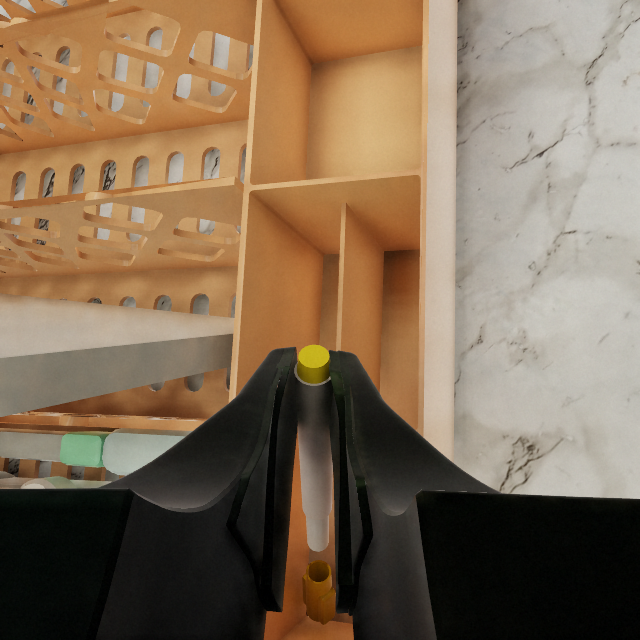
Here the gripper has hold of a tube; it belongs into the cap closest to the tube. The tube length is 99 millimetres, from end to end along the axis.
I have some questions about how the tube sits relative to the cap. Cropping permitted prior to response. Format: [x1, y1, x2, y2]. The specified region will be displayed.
[250, 440, 450, 640]
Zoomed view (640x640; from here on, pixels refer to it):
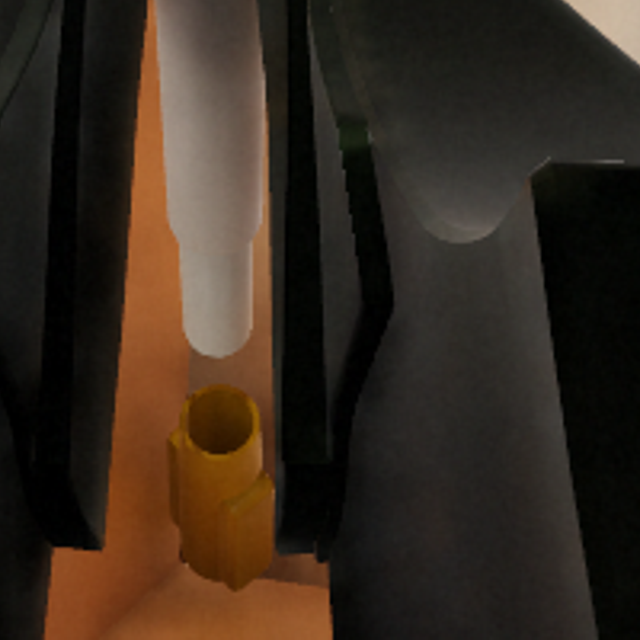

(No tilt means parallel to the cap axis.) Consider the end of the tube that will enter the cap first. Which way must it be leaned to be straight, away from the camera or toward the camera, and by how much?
Toward the camera, 9.1°

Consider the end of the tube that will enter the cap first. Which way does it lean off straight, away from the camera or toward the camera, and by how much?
Away from the camera, 9.1°

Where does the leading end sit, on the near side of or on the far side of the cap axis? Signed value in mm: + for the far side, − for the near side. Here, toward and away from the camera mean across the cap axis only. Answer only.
-3.3

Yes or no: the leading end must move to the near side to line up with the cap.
No
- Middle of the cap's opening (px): x=219, y=421
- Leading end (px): x=217, y=323
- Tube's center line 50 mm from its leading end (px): x=212, y=86
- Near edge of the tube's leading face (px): x=217, y=357
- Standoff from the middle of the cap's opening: 25.4 mm
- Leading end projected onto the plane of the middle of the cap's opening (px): x=218, y=447
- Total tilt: 9.1°
